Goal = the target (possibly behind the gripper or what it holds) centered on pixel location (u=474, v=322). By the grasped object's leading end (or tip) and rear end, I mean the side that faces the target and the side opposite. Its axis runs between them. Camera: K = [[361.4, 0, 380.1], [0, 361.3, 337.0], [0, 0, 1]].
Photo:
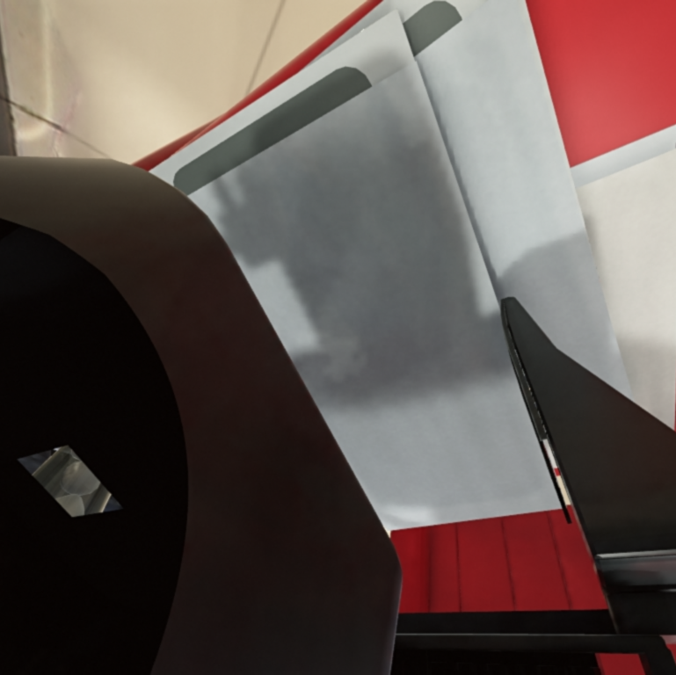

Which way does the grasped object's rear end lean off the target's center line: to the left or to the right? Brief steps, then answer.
Leading end at (391,375)
10 mm back along its center line: (387,393)
If it were straight, that would be at (389,397)
The difference has a component of 1.0 px to the left
At about 2.98 px/mm, that's 1.0 / 2.98 = 0.3 mm
Its rear end leans asin(0.3 / 10) = 2° that way, so its leading end points to the right
So: left
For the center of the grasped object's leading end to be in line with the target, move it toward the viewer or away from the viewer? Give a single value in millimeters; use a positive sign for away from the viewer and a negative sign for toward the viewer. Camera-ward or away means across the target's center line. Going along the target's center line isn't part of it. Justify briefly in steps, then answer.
Leading end at (391,375), target at (474,322)
Gap along the axis ≈ 19.0 mm
Pushed straight on, it lands at (394,339)
Its miss has a component of 13.5 px away from the viewer
Scale that way ≈ 1.98 px/mm
Offset = 13.5 / 1.98 = 6.8 mm
So: -6.8
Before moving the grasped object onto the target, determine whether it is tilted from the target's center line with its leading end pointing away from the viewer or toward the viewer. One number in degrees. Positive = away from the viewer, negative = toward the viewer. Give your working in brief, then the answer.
Leading end at (391,375)
10 mm back along its center line: (387,393)
If it were straight, that would be at (389,397)
The difference has a component of 3.2 px toward the viewer
At about 1.95 px/mm, that's 3.2 / 1.95 = 1.6 mm
Its rear end leans asin(1.6 / 10) = 9° that way, so its leading end points away from the viewer
So: 9
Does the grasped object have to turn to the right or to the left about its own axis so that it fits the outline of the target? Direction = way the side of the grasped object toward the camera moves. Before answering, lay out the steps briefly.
Across its leading end, its midline runs from (295,402) to (510,341)
Matched to the target, that would run from (302,410) to (505,330)
So it's rolled about 6° to the right
So: left
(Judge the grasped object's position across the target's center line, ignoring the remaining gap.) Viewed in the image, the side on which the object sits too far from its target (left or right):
Left
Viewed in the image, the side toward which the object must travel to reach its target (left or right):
Right
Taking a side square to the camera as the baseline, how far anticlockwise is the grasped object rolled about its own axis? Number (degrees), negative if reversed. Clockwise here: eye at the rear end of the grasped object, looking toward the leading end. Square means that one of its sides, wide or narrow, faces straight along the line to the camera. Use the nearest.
32
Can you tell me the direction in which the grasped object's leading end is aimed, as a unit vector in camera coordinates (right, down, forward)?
[0.14, -0.53, 0.84]
